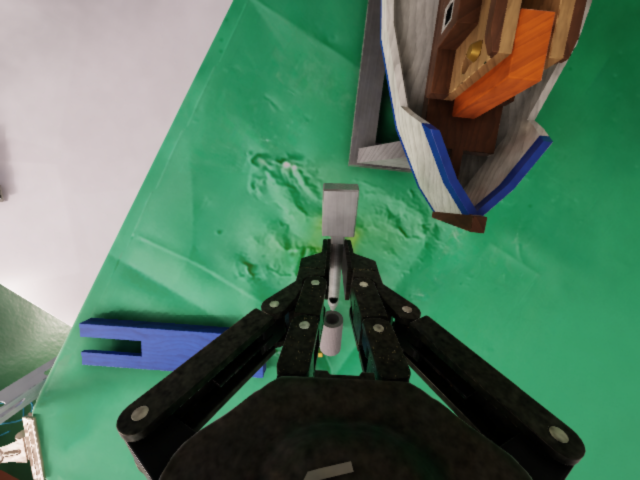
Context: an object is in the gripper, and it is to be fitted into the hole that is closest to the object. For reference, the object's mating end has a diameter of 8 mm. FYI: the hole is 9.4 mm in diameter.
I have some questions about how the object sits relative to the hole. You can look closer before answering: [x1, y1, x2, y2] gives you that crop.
[290, 260, 390, 360]
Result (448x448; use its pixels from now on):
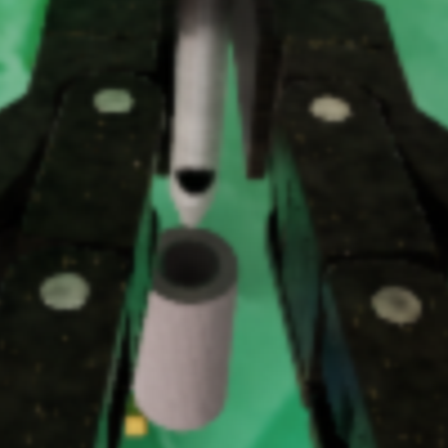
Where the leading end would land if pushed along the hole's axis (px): x=187, y=282
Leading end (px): x=191, y=220
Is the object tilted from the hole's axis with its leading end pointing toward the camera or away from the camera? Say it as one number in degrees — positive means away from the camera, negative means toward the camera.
4
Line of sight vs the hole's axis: 41°
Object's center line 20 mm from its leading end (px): x=197, y=135
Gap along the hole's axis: 15 mm
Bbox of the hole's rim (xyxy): [161, 243, 215, 285]
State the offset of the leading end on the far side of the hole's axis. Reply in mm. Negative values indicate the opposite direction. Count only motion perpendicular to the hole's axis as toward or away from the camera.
-4
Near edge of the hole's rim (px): x=187, y=285
